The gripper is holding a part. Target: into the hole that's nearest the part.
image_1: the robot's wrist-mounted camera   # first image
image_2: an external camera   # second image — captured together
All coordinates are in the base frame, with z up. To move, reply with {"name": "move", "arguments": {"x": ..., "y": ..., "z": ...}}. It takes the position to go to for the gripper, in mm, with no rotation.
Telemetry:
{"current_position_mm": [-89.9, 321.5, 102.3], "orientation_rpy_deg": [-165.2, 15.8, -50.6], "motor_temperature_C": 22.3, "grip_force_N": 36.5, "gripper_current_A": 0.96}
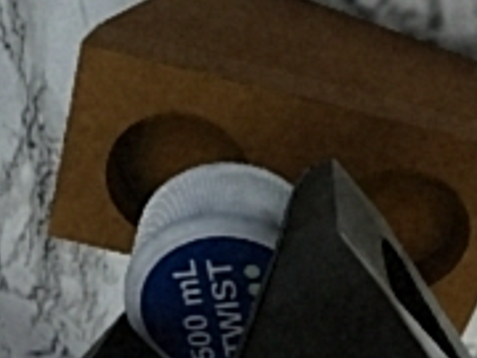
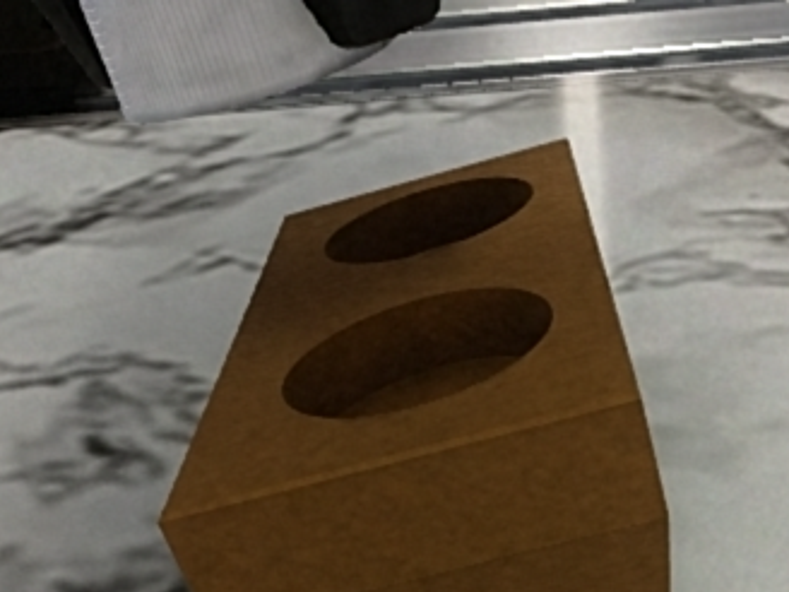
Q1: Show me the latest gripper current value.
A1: 0.96 A
